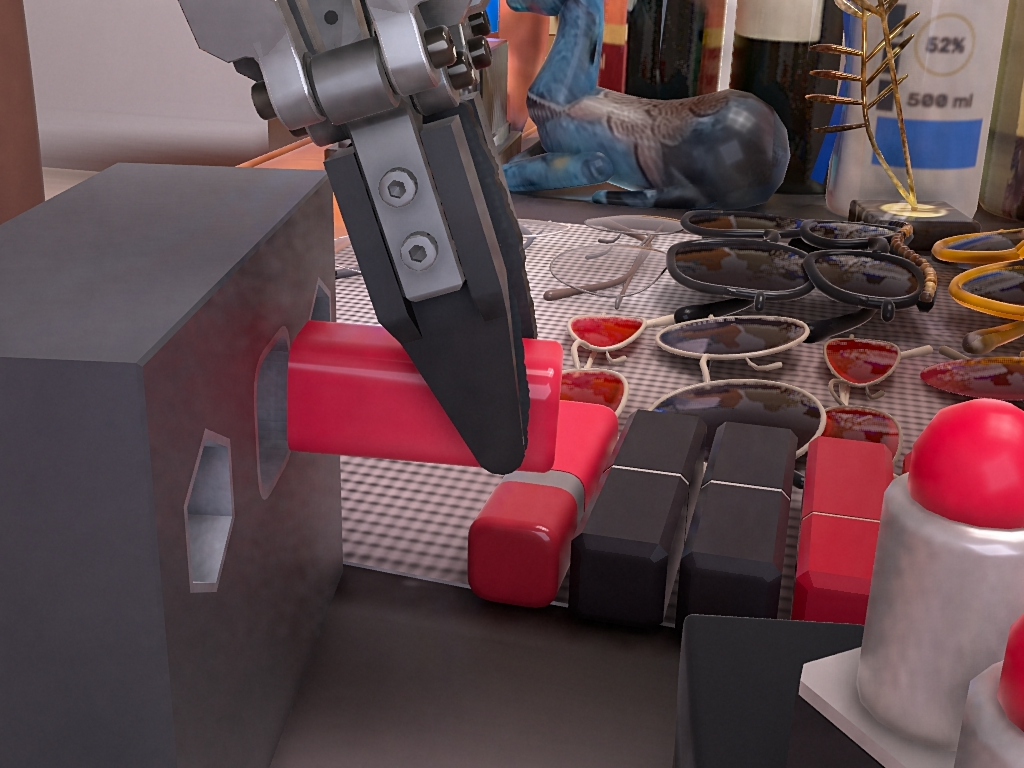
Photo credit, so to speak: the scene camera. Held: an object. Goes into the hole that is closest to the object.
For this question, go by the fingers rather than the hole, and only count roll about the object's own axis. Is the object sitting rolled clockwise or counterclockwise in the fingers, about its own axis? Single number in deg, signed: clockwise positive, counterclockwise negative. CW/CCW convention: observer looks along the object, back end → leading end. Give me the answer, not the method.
+1
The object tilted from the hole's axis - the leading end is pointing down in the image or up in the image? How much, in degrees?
Up, 2 degrees
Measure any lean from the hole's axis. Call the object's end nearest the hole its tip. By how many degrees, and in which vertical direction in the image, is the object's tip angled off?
2° up
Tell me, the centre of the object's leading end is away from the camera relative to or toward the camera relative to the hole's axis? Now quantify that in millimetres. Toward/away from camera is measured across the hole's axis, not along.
Away, 7.2 mm
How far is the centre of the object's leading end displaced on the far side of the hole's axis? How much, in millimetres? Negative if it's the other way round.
+7.2
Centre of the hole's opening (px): [275, 411]
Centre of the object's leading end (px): [300, 384]
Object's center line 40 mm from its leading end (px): [525, 403]
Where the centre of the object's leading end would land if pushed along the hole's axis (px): [285, 383]
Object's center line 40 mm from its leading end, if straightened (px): [525, 394]
